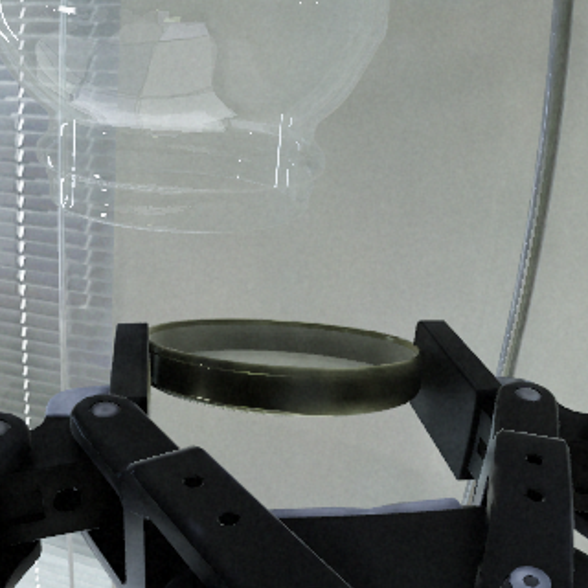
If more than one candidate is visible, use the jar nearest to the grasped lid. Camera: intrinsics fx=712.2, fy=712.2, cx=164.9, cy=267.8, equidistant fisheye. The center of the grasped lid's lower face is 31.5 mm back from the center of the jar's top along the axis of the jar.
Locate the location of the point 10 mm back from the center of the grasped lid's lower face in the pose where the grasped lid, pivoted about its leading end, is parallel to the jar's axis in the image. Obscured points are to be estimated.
(278, 376)
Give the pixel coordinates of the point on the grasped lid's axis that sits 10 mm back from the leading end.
(279, 380)
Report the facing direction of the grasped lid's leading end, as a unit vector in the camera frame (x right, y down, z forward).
[0.05, -1.00, -0.07]
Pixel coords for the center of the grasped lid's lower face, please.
(282, 338)
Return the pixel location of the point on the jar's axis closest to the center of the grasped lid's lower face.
(172, 326)
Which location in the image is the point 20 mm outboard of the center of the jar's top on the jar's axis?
(174, 281)
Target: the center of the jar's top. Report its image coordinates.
(178, 197)
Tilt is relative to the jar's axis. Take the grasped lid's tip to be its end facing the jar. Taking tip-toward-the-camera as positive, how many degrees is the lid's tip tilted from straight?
-15.4 degrees
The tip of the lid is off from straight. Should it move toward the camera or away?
toward
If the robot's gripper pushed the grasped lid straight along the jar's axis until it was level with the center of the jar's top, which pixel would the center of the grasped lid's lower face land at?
(296, 207)
